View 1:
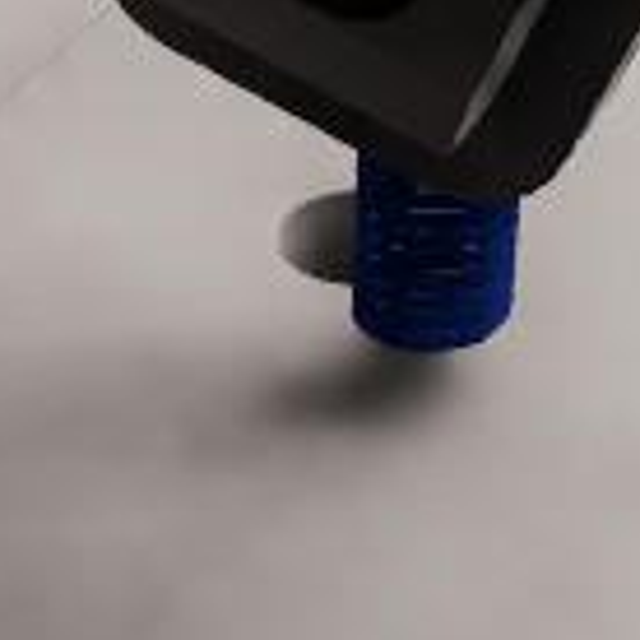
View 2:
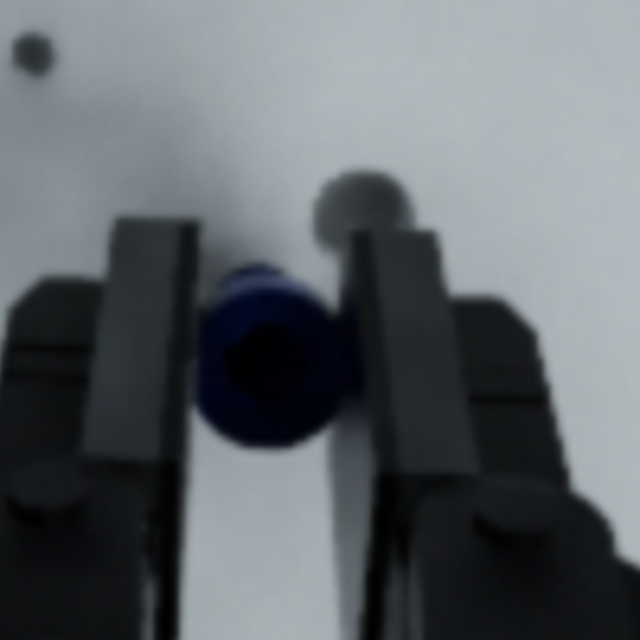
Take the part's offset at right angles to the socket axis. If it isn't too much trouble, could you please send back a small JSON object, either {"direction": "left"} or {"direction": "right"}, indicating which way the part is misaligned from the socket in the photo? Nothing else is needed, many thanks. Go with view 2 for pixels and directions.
{"direction": "left"}
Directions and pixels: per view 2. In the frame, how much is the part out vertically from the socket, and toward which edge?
7.2 mm, toward the bottom edge
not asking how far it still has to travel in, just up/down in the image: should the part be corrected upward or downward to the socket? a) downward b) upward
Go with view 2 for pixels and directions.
b
